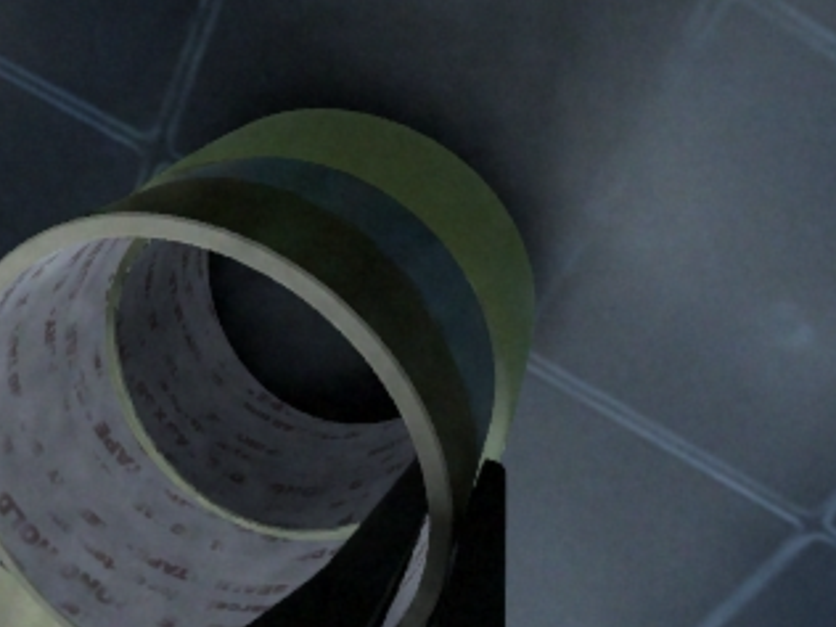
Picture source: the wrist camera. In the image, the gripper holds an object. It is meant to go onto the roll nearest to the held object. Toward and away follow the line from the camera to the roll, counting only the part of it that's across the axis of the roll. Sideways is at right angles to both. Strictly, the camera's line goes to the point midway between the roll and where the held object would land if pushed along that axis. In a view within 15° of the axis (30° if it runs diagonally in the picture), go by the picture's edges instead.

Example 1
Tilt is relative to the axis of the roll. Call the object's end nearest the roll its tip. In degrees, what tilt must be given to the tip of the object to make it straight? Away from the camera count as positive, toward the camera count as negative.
-6°
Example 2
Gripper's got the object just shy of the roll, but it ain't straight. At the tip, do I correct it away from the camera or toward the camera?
Toward
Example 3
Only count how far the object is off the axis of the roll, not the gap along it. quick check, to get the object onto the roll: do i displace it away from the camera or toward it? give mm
away from the camera, 8.1 mm
